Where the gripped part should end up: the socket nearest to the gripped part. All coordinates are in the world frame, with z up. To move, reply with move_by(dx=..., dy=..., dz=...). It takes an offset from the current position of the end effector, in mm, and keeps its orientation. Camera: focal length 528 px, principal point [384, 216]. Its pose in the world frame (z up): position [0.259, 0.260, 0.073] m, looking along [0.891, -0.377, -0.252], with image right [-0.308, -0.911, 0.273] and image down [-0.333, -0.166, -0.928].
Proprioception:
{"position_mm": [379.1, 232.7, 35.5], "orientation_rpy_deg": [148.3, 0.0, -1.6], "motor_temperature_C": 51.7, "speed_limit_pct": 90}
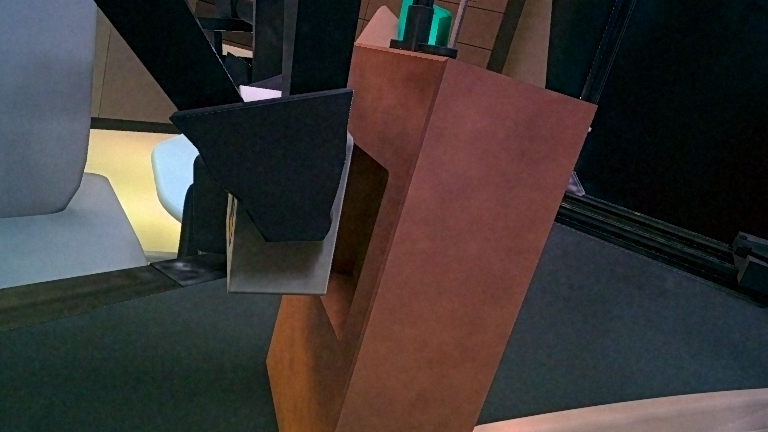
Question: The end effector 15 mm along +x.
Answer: move_by(dx=15.0, dy=0.0, dz=0.0)
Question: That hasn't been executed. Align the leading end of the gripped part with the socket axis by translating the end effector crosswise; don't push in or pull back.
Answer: move_by(dx=-6.9, dy=0.0, dz=-6.6)
